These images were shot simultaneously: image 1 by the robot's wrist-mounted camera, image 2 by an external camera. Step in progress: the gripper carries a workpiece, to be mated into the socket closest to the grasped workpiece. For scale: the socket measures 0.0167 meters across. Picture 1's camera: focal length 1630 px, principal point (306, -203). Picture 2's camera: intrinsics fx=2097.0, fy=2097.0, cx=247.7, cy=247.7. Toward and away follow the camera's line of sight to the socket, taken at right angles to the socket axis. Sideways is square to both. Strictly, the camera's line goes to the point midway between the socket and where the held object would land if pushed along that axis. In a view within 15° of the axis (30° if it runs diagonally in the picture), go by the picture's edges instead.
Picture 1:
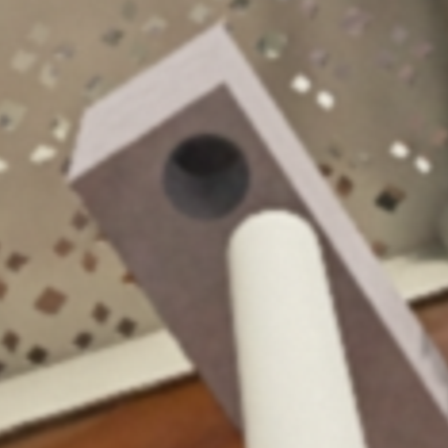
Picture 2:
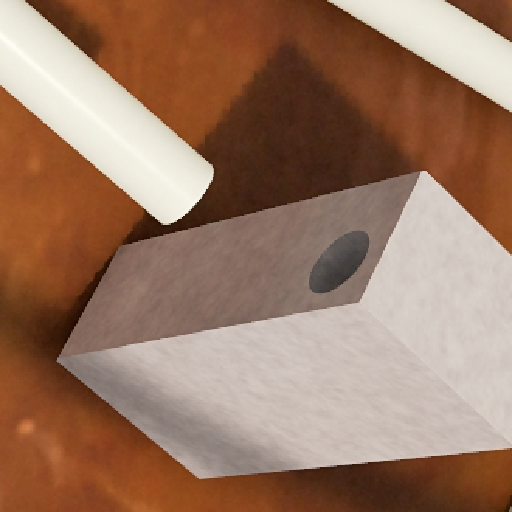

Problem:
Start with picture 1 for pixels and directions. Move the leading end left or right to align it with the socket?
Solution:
left
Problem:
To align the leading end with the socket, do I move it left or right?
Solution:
left
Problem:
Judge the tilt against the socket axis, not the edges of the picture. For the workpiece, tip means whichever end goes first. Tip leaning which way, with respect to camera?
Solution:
Toward the camera.
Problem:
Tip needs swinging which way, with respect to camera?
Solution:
Away from the camera.
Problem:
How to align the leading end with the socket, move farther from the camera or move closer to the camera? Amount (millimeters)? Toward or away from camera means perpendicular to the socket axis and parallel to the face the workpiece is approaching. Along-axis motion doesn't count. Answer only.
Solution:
closer, 3.5 mm
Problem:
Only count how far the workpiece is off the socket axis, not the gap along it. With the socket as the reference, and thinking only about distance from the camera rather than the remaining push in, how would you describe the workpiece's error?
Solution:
Further from the camera than the target
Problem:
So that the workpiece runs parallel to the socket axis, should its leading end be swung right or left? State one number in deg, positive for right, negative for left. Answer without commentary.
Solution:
1
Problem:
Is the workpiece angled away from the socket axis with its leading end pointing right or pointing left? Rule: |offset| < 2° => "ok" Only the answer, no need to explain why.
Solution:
ok
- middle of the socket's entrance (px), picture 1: (206, 177)
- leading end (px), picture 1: (273, 253)
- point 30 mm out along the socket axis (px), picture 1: (207, 230)
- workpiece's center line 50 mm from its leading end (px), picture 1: (298, 408)
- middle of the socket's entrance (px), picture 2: (338, 261)
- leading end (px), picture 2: (187, 195)
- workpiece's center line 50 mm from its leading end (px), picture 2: (5, 36)
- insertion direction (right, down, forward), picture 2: [0.67, 0.61, 0.43]
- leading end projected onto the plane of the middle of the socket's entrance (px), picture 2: (298, 296)
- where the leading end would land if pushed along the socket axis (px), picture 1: (264, 190)
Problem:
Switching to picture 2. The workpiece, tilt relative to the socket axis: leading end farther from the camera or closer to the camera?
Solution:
closer
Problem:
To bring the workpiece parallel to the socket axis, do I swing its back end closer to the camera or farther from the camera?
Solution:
closer
